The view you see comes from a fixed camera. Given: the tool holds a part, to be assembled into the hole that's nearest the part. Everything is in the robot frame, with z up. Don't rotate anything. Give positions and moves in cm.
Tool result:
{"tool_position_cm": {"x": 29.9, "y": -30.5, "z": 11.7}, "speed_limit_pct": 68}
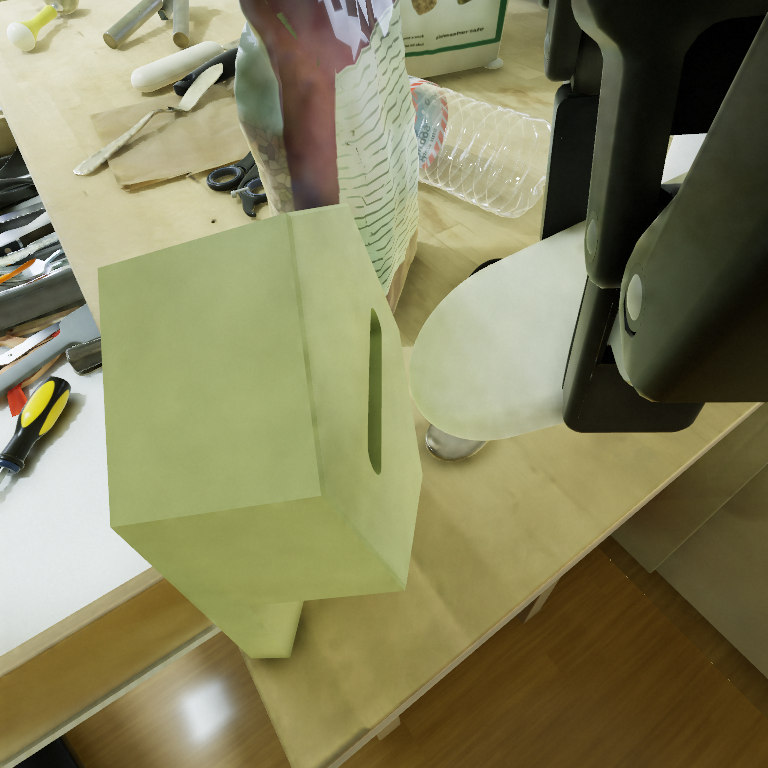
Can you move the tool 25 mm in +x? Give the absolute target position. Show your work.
Now at {"x": 29.9, "y": -30.5, "z": 11.7}
Move by {"x": 2.5, "y": 0.0, "z": 0.0}
x: 29.9 + 2.5 = 32.4
y: -30.5 + 0.0 = -30.5
z: 11.7 + 0.0 = 11.7
Final answer: {"x": 32.4, "y": -30.5, "z": 11.7}
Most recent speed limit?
68%
